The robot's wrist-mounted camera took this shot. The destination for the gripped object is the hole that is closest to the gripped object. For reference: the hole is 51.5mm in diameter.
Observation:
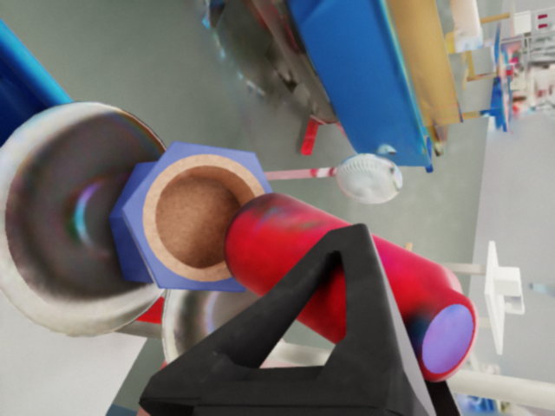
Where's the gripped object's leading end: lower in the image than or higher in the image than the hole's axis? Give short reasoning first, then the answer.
Leading end at x=266, y=240, hole at x=209, y=217
Gap along the axis ≈ 11.0 mm
Pushed straight in, it lands at x=260, y=241
Its miss has a component of 23.4 px down in the image
Scale that way ≈ 2.0 px/mm
Offset = 23.4 / 2.0 = 11.7 mm
So: lower
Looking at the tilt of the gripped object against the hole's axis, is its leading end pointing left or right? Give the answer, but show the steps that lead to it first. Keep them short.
Leading end at x=266, y=240
50 mm back along its center line: x=327, y=273
If it were straight, that would be at x=304, y=235
The difference has a component of 25.2 px right
At about 2.41 px/mm, that's 25.2 / 2.41 = 10.5 mm
Its rear end leans asin(10.5 / 50) = 12° that way, so its leading end points left
So: left
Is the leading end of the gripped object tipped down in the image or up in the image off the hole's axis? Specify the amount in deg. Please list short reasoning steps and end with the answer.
Leading end at x=266, y=240
50 mm back along its center line: x=327, y=273
If it were straight, that would be at x=304, y=235
The difference has a component of 37.5 px down in the image
At about 2.62 px/mm, that's 37.5 / 2.62 = 14.3 mm
Its rear end leans asin(14.3 / 50) = 17° that way, so its leading end points up in the image
So: up, 17 degrees
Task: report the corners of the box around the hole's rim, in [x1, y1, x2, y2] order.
[155, 165, 259, 269]
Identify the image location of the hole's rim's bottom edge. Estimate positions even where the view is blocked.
x=208, y=269
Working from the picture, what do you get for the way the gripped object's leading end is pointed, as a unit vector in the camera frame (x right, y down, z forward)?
[-0.49, -0.19, 0.85]
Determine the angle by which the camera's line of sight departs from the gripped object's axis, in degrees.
32 degrees
